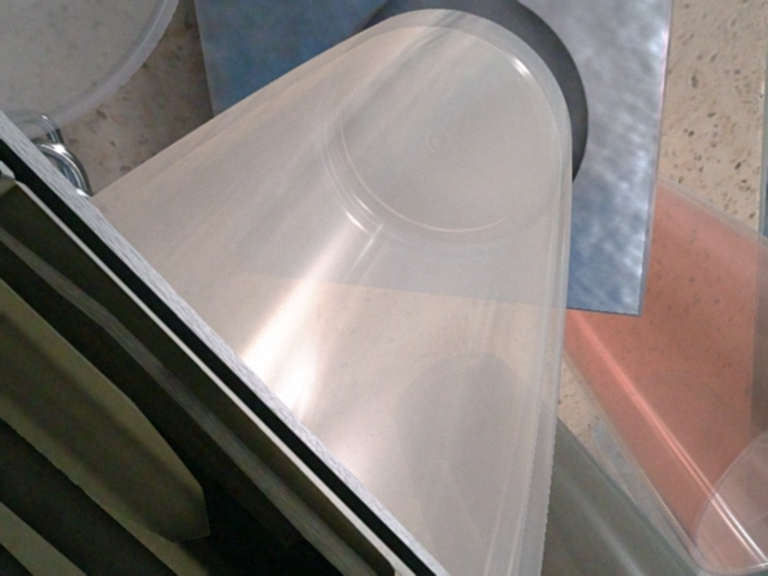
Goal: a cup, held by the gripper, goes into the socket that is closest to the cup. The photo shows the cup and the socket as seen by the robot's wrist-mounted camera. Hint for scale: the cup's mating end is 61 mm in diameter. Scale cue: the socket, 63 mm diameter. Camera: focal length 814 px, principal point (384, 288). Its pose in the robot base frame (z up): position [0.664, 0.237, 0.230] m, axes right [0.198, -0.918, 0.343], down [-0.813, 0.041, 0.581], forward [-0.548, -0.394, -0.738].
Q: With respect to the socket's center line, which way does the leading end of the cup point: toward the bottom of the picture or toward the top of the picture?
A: Up

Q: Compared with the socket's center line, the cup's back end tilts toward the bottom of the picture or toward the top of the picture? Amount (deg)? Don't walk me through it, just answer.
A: Down, 6°

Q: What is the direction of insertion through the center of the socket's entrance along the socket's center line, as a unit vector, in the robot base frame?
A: [0.00, -0.65, -0.76]

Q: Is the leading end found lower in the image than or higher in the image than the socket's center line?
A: Lower

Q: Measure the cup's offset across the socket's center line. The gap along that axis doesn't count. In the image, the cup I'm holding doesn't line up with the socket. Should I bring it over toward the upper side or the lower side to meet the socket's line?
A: upper

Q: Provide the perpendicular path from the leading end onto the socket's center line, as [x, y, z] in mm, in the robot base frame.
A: [1.5, -0.2, 0.2]

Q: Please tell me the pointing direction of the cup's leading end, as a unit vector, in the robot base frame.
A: [0.10, -0.61, -0.79]

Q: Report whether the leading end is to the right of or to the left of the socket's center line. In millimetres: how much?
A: Left, 0.6 mm
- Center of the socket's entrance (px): (451, 123)
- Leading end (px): (444, 134)
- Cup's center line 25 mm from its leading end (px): (414, 184)
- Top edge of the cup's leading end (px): (445, 7)
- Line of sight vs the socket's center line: 23°
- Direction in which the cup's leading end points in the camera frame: [0.31, -0.56, 0.77]
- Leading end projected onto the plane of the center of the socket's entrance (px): (449, 129)
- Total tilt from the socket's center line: 6°
